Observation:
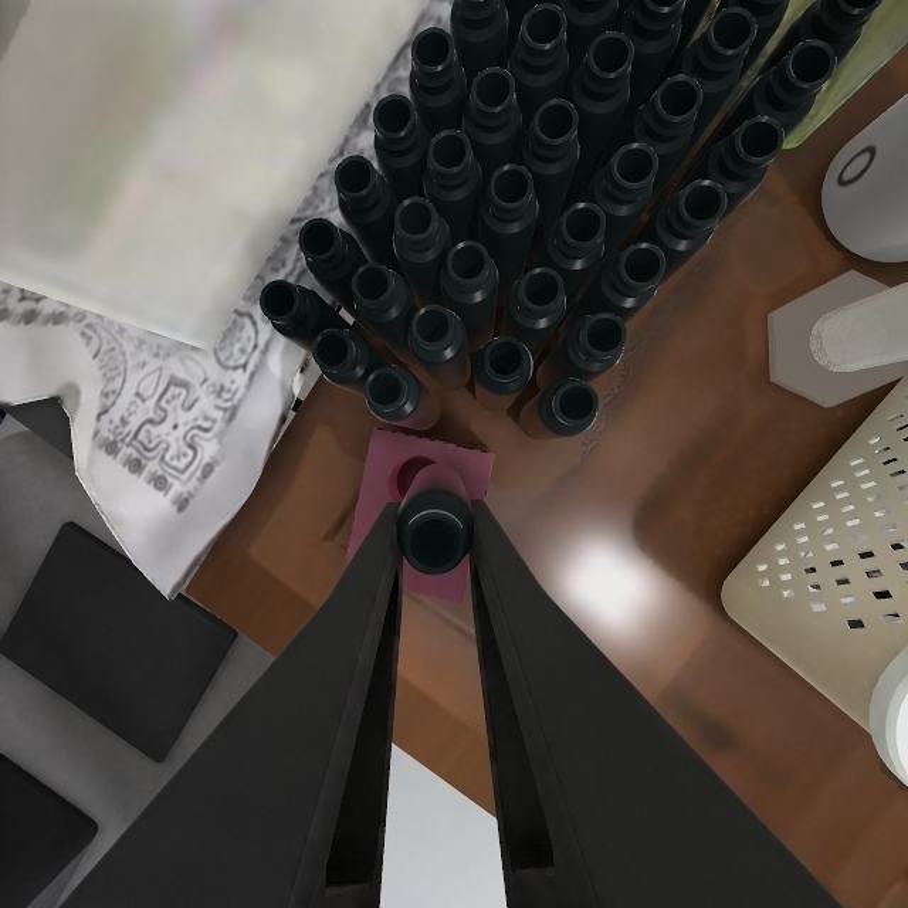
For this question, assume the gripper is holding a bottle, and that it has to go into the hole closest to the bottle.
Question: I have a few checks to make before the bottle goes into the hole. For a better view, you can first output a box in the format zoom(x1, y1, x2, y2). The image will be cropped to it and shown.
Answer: zoom(330, 400, 530, 600)
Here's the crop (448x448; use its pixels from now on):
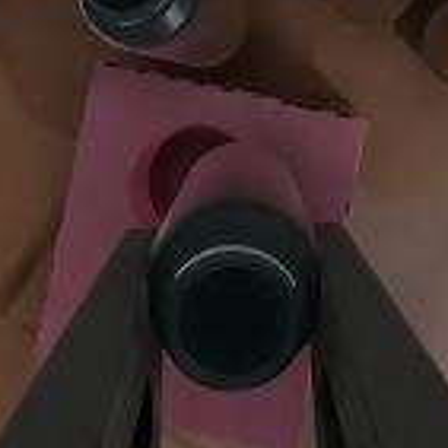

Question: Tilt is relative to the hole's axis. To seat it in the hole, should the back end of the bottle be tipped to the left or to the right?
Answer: left

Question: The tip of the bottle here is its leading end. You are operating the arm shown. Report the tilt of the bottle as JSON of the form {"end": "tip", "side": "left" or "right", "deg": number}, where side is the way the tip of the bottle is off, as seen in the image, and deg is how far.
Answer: {"end": "tip", "side": "left", "deg": 6}

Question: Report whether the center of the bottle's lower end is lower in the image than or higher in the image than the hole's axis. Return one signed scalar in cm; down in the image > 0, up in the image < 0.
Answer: 0.1

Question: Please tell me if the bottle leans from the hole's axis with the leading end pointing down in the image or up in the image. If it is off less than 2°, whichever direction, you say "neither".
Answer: up

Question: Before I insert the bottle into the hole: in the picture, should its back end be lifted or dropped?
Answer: Lifted

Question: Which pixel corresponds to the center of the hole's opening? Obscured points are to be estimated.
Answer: (194, 191)

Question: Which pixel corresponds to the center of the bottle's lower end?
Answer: (240, 198)

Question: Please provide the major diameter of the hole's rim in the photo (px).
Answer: 134 px

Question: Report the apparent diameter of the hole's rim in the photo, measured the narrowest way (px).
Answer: 131 px

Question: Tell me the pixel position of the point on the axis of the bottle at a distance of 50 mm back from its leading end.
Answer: (235, 280)

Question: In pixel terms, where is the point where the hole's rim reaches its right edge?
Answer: (261, 192)

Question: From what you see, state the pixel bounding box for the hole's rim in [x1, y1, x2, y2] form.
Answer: [128, 124, 260, 257]

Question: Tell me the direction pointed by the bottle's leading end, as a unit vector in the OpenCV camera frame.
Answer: [-0.04, -0.07, 1.00]

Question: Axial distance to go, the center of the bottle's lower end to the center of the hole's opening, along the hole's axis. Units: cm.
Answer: Can't tell exactly when looking along the axis: about 0 to 0.6 cm. A look from the side would settle it.

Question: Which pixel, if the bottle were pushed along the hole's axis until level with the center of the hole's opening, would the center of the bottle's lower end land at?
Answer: (242, 195)

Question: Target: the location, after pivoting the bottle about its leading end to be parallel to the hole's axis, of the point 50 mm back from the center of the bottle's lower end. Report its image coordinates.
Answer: (180, 255)
